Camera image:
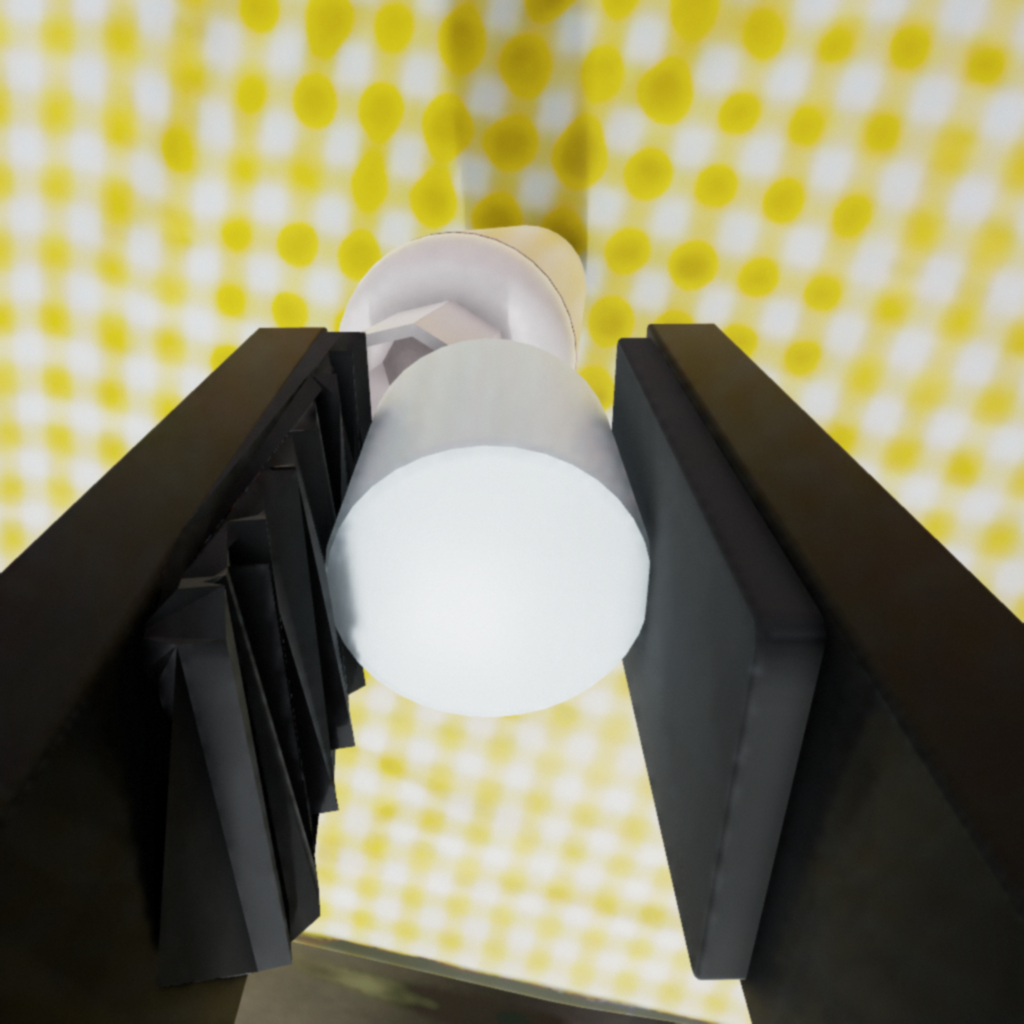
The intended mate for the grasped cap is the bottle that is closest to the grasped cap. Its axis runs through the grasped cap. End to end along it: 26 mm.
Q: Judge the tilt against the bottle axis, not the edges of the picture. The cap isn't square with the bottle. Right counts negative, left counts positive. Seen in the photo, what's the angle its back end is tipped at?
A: -8°
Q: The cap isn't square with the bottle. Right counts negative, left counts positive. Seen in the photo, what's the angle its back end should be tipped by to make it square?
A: 8°
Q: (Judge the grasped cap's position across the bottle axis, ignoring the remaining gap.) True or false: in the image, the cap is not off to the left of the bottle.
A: True
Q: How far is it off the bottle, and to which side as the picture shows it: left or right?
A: 12 mm to the right
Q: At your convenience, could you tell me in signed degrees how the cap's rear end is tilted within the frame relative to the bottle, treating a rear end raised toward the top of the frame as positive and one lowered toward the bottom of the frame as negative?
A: -7°
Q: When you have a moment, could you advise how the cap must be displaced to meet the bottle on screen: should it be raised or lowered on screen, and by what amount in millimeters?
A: Raised, 2 mm
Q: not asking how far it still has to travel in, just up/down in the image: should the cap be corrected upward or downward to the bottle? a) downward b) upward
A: b
